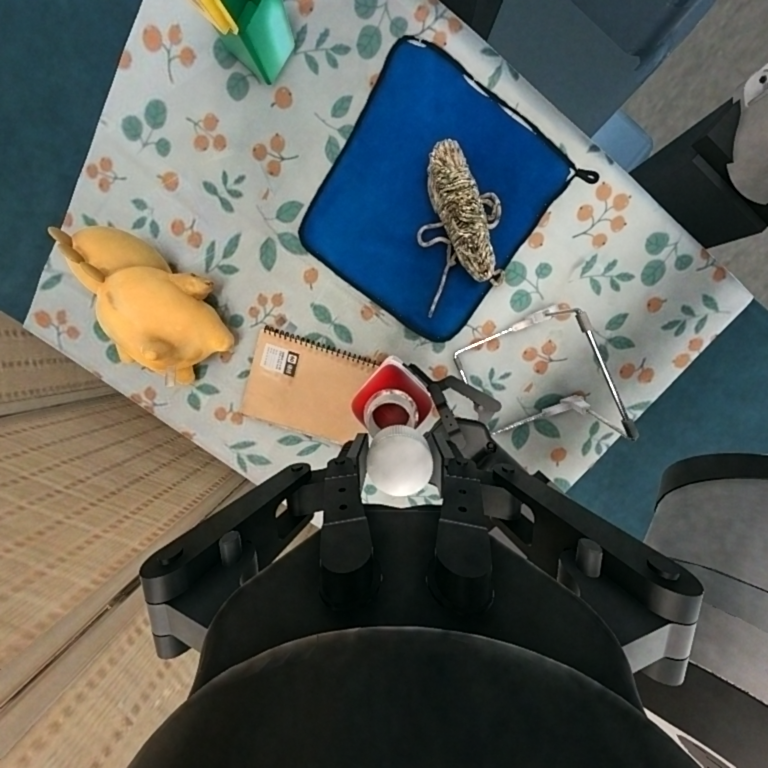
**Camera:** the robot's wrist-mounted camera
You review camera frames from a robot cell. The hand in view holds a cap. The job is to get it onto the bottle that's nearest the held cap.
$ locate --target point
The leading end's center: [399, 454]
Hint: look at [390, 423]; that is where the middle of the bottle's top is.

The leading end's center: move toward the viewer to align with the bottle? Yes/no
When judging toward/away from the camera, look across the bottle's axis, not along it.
yes
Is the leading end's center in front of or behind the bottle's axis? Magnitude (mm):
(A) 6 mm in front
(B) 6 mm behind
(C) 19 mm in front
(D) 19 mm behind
D
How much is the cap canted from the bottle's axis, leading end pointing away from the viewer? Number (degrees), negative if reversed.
+1
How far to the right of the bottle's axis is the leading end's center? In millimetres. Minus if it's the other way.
+6
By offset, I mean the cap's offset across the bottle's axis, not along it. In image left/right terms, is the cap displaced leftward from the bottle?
No
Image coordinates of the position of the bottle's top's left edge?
[365, 423]
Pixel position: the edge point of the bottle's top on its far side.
[390, 446]
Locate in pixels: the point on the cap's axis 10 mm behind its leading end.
[399, 461]
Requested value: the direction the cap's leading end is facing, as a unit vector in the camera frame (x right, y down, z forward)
[0.05, -0.16, 0.99]
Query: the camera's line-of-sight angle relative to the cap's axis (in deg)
25
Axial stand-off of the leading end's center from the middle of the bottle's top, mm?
6 mm
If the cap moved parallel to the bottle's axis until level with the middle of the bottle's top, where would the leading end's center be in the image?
[398, 450]
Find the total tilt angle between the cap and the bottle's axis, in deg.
1
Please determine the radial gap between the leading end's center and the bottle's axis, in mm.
20
